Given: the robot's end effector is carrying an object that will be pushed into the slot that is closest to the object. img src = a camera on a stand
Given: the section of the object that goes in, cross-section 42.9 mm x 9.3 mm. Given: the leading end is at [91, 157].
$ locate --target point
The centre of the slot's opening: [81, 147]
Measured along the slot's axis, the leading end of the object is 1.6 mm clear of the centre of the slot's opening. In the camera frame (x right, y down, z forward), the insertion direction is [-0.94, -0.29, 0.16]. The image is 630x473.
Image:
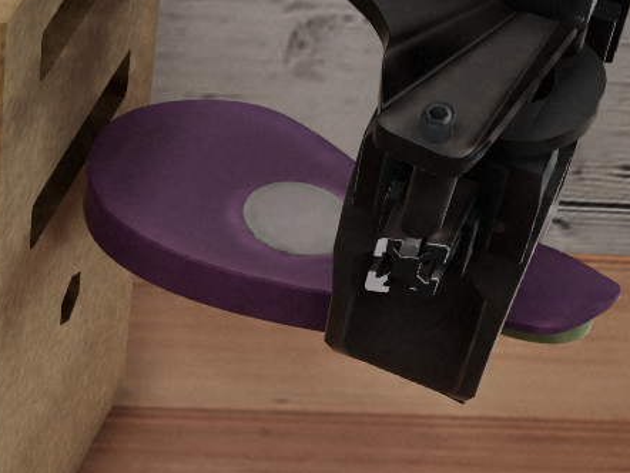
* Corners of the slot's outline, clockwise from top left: [131, 45], [127, 94], [29, 254], [32, 205]
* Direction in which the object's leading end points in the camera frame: [-0.95, -0.30, 0.14]
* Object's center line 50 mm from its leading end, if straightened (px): [384, 246]
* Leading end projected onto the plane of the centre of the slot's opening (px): [82, 155]
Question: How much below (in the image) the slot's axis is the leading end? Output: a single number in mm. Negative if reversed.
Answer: 1.2
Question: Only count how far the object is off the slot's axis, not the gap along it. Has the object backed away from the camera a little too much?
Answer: Yes
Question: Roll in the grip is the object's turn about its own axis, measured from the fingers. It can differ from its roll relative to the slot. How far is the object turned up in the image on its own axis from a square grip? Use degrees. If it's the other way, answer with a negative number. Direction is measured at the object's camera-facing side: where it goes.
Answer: -0.3
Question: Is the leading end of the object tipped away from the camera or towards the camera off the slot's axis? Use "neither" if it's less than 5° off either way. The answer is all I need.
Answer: neither
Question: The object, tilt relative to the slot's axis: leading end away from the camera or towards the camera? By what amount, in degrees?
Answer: Towards, 1.2°
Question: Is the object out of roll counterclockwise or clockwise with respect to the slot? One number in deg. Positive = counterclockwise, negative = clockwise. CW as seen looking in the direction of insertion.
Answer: -2.4
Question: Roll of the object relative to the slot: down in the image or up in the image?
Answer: Up
